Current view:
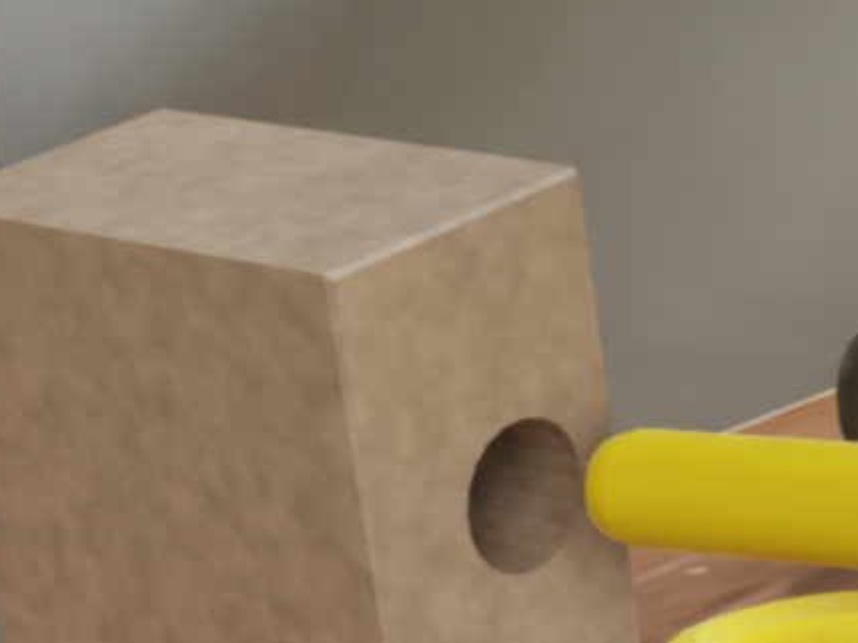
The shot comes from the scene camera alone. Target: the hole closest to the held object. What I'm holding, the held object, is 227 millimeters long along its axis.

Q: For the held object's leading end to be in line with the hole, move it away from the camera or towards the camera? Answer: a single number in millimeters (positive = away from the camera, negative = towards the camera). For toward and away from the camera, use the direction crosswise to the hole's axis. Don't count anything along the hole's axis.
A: 0.9
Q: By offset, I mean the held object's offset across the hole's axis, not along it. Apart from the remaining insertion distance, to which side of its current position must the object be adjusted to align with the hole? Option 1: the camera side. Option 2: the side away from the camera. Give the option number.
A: 2
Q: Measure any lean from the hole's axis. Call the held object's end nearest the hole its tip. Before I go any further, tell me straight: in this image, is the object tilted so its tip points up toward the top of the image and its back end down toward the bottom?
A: No
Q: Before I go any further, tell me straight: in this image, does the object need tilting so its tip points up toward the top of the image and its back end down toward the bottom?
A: Yes
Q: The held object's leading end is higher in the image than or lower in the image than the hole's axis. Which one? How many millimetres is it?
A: 1.9 mm higher
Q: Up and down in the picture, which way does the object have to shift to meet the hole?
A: Down
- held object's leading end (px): (609, 485)
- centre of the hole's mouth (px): (525, 496)
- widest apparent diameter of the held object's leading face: 107 px
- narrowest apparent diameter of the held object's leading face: 71 px
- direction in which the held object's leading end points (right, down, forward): [-0.76, -0.10, 0.65]
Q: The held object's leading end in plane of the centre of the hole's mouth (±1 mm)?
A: no
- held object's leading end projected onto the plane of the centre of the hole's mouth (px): (522, 467)
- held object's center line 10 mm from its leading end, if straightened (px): (722, 509)
